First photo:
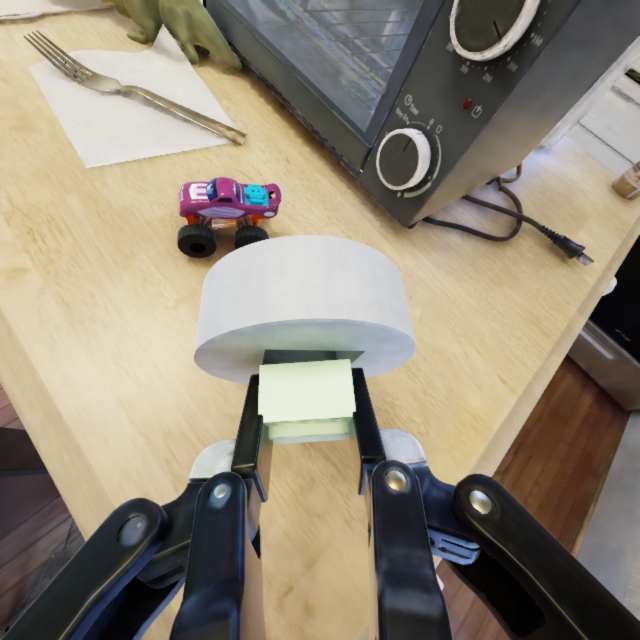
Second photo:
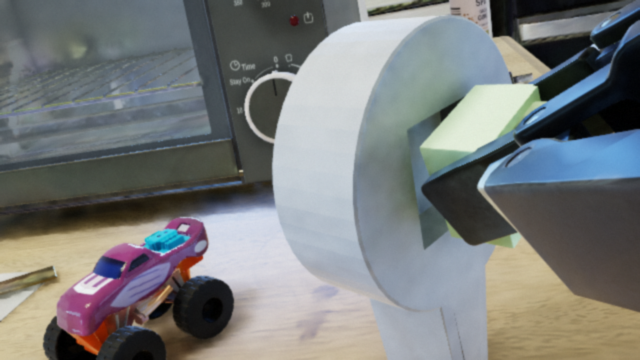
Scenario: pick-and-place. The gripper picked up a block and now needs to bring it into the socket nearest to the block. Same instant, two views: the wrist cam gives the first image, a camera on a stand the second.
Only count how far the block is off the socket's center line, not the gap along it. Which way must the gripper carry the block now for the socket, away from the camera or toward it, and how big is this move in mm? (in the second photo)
Away from the camera, 2.0 mm.
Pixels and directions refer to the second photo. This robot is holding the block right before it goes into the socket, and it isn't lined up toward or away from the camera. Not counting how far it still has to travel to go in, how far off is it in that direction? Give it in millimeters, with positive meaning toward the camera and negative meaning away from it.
+2.0 mm
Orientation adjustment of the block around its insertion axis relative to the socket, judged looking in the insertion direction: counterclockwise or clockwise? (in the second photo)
clockwise
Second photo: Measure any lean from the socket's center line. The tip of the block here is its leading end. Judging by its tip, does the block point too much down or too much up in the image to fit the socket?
down
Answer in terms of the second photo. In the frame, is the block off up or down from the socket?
up
